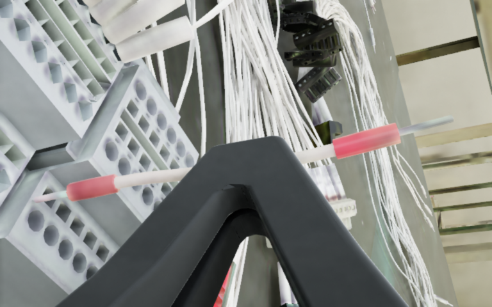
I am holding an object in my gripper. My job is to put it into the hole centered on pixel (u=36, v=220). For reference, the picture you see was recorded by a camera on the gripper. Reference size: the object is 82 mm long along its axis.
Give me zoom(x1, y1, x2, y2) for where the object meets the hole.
zoom(0, 127, 180, 307)
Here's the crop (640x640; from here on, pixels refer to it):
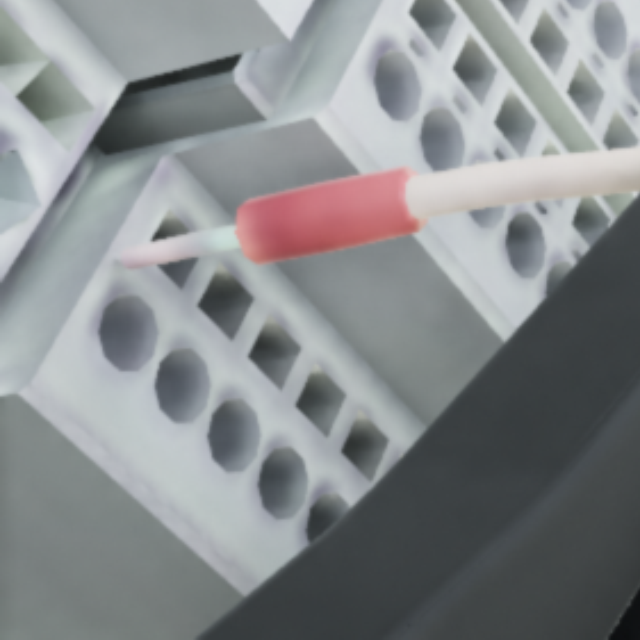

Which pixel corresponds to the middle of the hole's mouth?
(128, 332)

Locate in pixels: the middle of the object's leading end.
(125, 259)

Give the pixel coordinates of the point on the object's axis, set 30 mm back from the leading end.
(610, 162)

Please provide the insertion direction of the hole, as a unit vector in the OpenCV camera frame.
[-0.90, 0.18, 0.40]

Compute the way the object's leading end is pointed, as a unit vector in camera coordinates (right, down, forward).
[-0.96, 0.19, 0.21]

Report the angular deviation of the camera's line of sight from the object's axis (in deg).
57°

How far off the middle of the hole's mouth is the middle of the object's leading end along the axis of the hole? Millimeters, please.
1 mm

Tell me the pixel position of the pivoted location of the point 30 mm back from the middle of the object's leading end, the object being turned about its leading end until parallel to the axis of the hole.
(560, 173)

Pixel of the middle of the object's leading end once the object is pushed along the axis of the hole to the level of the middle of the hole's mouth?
(113, 261)

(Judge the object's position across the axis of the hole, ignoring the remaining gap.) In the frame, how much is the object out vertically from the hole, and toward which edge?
4 mm, toward the top edge

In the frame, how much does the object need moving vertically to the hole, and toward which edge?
4 mm, toward the bottom edge

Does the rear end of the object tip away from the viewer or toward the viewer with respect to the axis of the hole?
away

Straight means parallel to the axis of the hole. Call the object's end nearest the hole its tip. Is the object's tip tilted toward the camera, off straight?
Yes.

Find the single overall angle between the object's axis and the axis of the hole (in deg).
11°
